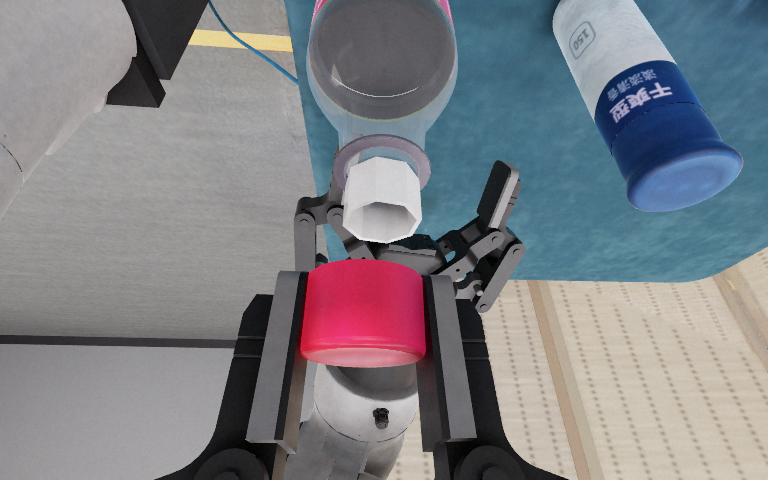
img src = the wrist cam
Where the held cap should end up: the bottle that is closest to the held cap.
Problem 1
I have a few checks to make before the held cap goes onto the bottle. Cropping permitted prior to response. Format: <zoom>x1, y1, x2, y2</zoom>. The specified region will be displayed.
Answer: <zoom>240, 150, 520, 430</zoom>
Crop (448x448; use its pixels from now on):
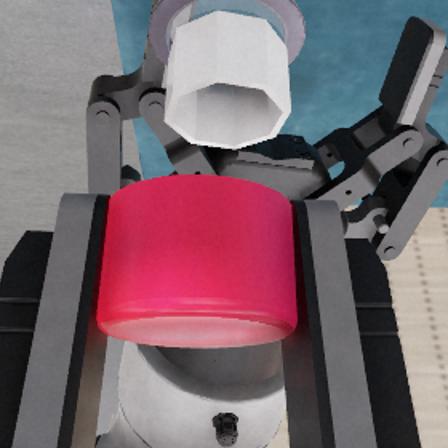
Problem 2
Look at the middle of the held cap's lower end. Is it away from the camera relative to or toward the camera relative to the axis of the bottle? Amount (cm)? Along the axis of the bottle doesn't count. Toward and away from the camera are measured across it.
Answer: 0.59 cm toward
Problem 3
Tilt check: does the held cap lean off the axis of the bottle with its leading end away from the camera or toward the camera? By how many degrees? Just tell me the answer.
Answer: 4° toward
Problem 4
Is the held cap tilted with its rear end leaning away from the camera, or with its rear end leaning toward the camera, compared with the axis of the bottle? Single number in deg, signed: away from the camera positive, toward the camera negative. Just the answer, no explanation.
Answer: 4
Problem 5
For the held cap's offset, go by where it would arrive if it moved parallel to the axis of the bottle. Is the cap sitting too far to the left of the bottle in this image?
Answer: Yes
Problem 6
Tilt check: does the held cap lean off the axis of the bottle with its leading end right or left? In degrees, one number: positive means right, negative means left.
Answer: 0
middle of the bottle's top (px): (226, 116)
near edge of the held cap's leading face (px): (198, 174)
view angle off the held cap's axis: 69°
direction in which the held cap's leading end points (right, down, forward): [0.01, -0.89, 0.46]
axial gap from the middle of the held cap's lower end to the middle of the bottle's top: 2.31 cm
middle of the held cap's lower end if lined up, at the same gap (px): (226, 227)
